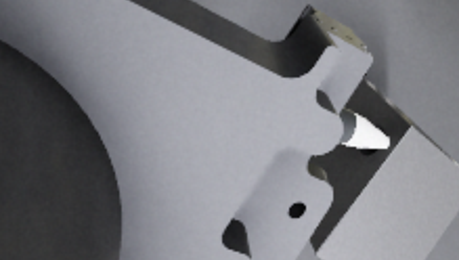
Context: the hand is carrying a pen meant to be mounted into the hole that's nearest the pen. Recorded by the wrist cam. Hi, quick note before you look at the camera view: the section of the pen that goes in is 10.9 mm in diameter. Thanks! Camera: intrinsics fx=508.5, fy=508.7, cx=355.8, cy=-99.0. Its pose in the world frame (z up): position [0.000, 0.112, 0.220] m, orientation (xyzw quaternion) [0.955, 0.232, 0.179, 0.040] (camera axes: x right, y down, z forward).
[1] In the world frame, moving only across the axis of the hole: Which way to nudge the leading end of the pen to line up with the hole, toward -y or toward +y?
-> -y

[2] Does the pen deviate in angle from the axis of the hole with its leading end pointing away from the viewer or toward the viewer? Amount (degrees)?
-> Away, 3°

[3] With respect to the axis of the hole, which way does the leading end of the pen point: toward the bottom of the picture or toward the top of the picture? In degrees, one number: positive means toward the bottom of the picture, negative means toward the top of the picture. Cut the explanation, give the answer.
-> -13

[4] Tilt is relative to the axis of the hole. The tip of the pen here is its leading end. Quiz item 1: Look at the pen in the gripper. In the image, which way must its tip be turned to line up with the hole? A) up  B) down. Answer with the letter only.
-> B

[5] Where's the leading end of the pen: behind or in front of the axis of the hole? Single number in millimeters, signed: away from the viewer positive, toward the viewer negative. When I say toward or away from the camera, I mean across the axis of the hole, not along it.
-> -9.3

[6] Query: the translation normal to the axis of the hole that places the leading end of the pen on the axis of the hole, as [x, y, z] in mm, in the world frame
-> [-1.2, -3.9, -8.6]

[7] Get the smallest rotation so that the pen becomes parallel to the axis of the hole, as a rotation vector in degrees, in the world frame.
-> [-2, -5, -12]

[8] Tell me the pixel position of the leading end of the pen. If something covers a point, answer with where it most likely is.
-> (386, 143)

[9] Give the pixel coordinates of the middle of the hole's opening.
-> (371, 139)

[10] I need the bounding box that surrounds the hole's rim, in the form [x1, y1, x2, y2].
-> [359, 123, 384, 155]

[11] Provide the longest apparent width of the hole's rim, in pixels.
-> 35 px

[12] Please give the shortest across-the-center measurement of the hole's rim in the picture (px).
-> 21 px

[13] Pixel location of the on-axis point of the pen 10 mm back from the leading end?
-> (364, 134)

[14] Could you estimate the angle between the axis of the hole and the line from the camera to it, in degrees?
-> 52°

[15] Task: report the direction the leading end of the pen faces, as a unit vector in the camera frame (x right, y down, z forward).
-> [0.75, 0.50, 0.44]

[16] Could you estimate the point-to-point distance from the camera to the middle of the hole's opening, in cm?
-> 20.6 cm

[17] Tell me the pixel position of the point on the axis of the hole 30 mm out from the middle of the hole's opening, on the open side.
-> (316, 94)

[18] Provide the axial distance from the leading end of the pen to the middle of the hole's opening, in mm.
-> 1.4 mm

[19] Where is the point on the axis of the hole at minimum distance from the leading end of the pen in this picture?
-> (369, 137)

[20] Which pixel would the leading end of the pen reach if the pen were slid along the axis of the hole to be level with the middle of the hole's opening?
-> (388, 145)

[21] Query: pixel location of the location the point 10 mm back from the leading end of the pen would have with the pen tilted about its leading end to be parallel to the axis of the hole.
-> (367, 128)
